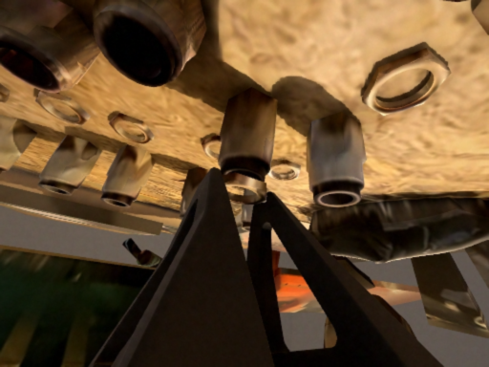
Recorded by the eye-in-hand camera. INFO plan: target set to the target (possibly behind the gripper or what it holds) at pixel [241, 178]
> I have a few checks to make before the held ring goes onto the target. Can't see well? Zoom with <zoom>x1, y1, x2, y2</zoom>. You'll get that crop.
<zoom>180, 120, 280, 220</zoom>
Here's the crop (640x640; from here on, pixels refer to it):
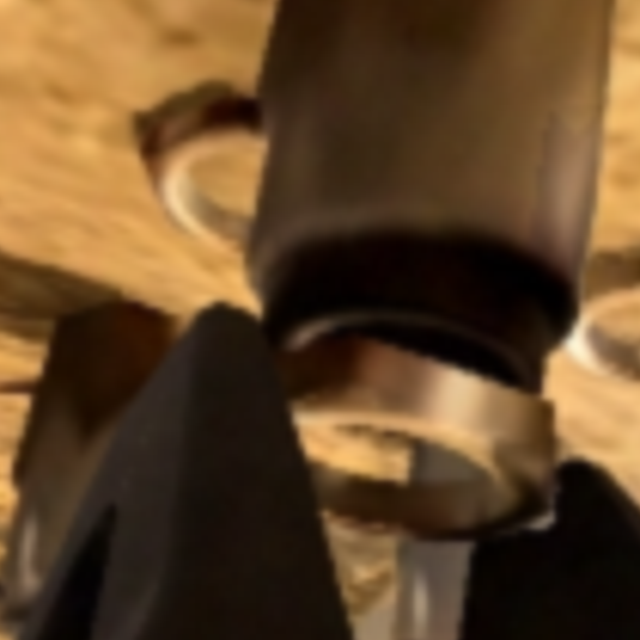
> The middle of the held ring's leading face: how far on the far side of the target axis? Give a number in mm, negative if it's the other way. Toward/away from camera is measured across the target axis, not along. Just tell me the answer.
3.8
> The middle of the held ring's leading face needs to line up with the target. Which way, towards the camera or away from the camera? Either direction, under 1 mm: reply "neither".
Towards
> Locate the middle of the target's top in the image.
[398, 375]
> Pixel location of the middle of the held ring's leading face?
[385, 431]
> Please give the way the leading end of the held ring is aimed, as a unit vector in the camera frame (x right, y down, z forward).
[0.15, -0.89, 0.42]
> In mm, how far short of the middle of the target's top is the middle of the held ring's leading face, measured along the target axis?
2.8 mm
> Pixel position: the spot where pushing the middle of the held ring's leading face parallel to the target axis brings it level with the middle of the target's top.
[391, 398]
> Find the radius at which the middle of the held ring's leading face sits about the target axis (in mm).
3.8
